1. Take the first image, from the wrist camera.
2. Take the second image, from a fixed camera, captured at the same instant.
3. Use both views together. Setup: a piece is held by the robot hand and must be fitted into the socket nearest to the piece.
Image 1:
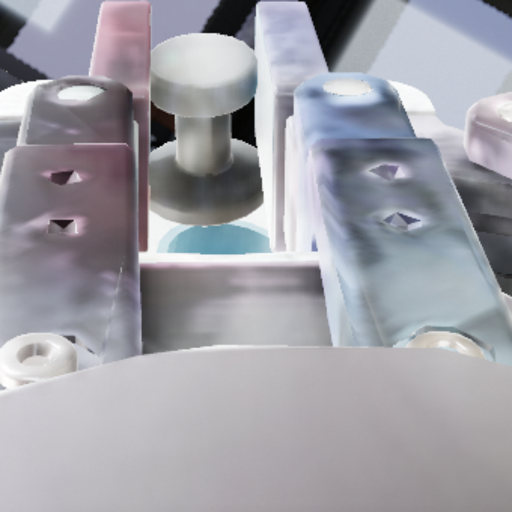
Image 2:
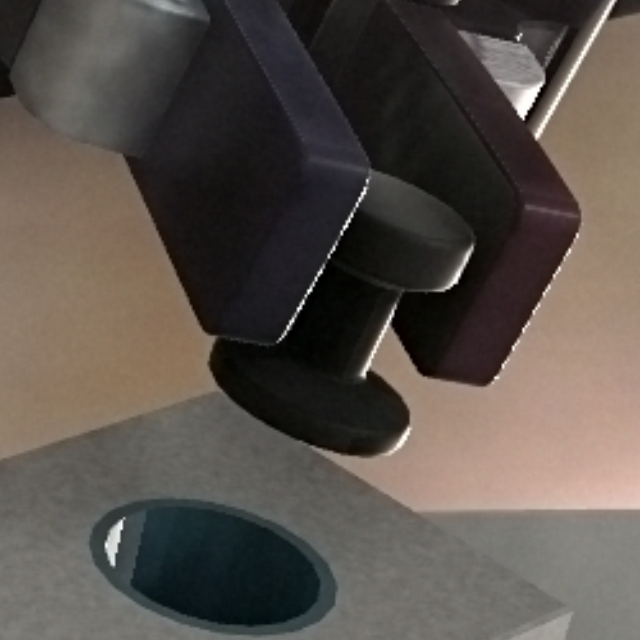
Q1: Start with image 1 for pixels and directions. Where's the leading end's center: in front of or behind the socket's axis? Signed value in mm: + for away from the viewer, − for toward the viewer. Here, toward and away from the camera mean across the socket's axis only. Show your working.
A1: Image 1: leading end at (205, 188), socket at (231, 264)
Image 2: leading end at (302, 404), socket at (212, 564)
Let g be the gap along the axis, d the offset away from image 1's camera, and s the offset to the right in image 1
s ≈ -6.4 mm
In image 1 it looks 9.7 mm out along the axis: 0.8 g + 0.6 d + 0.01 s = 9.7
In image 2 it looks 16.8 mm out along the axis: 0.87 g - 0.48 d - 0.16 s = 16.8
Solving: g = 15.6 mm, d = -4.6 mm
=> -4.6

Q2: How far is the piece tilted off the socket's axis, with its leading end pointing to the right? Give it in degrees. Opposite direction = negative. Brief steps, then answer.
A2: Leading end at (205, 188)
20 mm back along its center line: (201, 70)
If it were straight, that would be at (229, 71)
The difference has a component of 28.0 px to the left
At about 7.04 px/mm, that's 28.0 / 7.04 = 4.0 mm
Its tail end leans asin(4.0 / 20) = 12° that way, so its leading end points to the right
=> 12

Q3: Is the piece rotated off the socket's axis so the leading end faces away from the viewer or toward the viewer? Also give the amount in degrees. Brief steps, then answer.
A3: If it were straight, the piece would be seen about 56° from end-on
It's seen about 55° from end-on
Its tail end leans 56 - 55 = 1° toward the viewer, so its leading end points away from the viewer
=> 1 deg away
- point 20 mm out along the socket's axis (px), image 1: (256, 157)
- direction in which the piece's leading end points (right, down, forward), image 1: [0.01, 0.92, 0.39]
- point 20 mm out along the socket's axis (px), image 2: (256, 382)
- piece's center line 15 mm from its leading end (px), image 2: (366, 267)
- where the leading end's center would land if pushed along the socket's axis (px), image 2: (267, 544)
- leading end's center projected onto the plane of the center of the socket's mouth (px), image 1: (187, 273)

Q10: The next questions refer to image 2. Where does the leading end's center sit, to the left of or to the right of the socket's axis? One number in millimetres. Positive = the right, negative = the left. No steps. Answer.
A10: 4.6

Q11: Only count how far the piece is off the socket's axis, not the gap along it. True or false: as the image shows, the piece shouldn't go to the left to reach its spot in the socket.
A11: False
